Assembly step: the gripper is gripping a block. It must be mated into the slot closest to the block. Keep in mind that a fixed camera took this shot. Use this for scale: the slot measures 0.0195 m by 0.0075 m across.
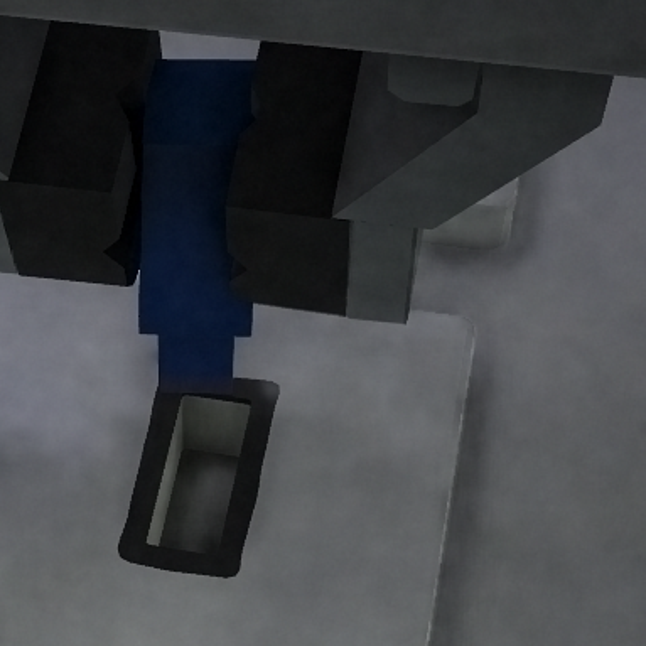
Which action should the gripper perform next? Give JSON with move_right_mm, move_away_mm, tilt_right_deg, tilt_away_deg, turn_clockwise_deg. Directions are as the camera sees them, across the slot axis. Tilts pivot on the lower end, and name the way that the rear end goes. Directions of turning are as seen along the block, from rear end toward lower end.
{"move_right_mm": 0.1, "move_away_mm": -1.9, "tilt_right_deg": 0, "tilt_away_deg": -2, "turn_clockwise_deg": 9}
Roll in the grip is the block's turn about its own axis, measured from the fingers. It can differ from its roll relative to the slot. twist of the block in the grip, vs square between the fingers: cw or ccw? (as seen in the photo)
ccw
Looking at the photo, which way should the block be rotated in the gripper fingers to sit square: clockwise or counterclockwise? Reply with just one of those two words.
clockwise
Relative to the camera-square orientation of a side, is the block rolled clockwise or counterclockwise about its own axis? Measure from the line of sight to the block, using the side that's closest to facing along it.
Clockwise
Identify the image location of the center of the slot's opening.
(199, 470)
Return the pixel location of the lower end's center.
(199, 314)
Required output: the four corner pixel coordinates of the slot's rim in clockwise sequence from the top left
(182, 388), (253, 399), (218, 556), (143, 544)
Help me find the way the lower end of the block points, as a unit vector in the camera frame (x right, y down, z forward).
[0.08, 0.54, 0.84]
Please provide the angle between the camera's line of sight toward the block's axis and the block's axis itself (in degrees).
40 degrees
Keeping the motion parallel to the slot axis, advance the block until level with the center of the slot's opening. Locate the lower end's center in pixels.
(198, 454)
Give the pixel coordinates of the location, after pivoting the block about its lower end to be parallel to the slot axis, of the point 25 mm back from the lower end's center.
(202, 115)
